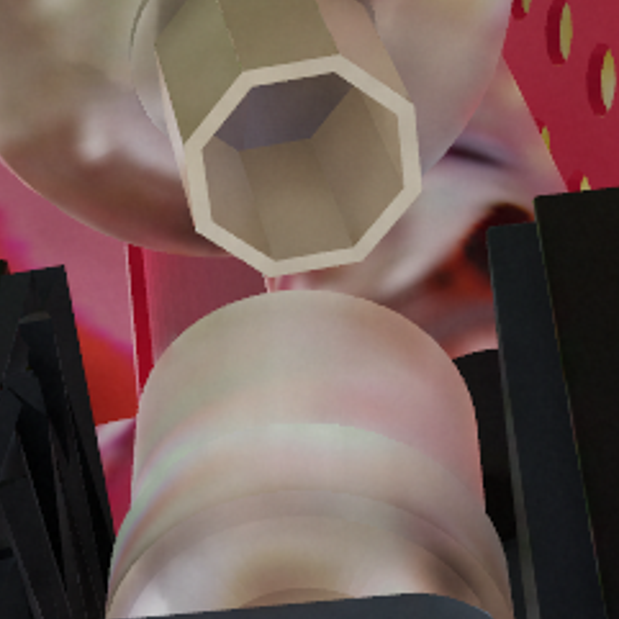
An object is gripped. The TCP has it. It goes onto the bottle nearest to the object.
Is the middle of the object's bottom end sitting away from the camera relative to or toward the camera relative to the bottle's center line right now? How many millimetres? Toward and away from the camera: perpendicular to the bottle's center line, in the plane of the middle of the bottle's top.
3.2 mm away
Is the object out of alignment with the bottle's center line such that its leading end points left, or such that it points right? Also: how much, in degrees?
10.3 deg right
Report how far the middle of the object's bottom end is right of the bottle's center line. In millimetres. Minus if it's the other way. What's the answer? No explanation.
-6.4
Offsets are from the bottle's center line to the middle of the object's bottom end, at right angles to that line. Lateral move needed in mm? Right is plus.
6.4 mm
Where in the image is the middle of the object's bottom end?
(305, 438)
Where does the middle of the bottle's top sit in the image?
(304, 170)
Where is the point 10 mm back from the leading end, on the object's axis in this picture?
(302, 520)
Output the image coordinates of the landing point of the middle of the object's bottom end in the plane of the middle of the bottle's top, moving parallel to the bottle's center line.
(240, 229)
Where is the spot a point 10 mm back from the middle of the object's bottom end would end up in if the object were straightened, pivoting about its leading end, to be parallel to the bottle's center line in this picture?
(330, 519)
